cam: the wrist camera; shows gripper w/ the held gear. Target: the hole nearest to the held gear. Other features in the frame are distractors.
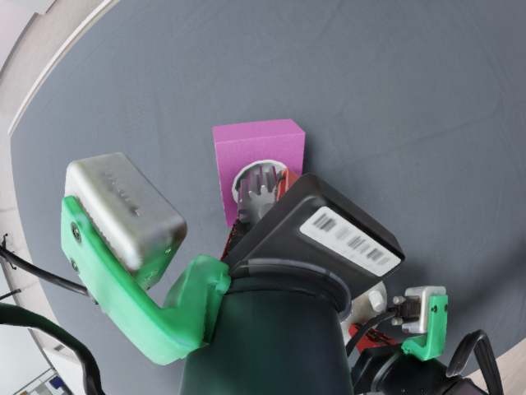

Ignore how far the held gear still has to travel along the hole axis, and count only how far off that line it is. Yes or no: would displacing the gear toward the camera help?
No
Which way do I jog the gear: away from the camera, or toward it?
away
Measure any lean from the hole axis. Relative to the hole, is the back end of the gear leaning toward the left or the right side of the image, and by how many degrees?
Toward the left side, 9 degrees
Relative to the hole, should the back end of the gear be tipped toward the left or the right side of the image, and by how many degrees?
Toward the right side, 9 degrees
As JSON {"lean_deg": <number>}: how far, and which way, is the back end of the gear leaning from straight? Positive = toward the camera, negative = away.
{"lean_deg": 5}
